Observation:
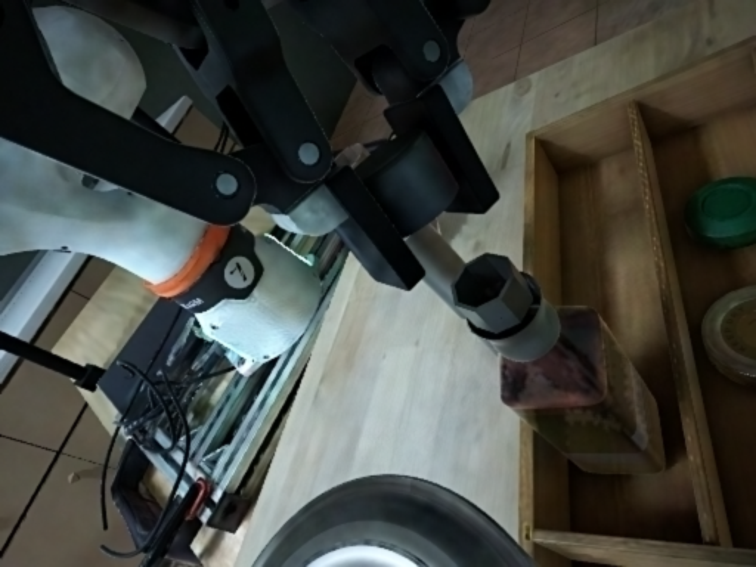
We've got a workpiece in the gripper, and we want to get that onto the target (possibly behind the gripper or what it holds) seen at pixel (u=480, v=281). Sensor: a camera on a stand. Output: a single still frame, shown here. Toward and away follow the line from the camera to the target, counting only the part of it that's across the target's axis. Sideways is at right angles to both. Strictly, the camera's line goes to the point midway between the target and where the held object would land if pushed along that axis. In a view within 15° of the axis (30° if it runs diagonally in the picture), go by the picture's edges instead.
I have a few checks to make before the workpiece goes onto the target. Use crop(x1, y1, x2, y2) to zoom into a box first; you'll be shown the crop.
crop(290, 140, 550, 400)
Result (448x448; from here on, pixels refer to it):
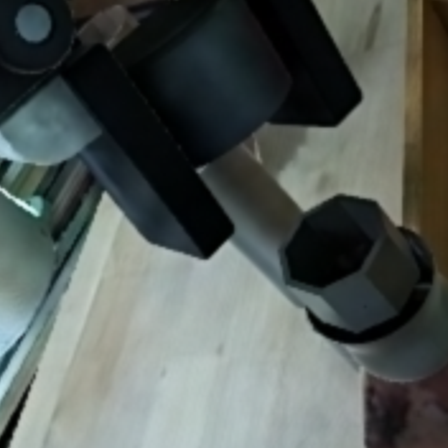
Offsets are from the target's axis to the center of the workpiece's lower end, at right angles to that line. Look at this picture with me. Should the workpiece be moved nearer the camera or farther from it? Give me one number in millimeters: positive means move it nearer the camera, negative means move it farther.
+6 mm
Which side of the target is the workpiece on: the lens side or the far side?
the far side
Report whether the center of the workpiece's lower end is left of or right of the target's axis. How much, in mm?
0 mm
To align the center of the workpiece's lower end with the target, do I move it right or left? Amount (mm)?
0 mm
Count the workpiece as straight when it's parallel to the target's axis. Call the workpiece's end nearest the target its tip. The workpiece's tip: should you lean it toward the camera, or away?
away
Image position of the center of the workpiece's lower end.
(220, 122)
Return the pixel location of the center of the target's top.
(330, 243)
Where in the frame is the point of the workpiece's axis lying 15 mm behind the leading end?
(168, 47)
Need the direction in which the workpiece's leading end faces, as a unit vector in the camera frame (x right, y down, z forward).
[0.58, 0.72, 0.39]
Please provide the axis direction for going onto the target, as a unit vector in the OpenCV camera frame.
[0.61, 0.53, 0.59]
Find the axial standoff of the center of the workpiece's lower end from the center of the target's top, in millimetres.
32 mm
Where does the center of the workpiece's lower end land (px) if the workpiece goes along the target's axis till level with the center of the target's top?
(314, 226)
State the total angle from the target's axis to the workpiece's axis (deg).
16 degrees
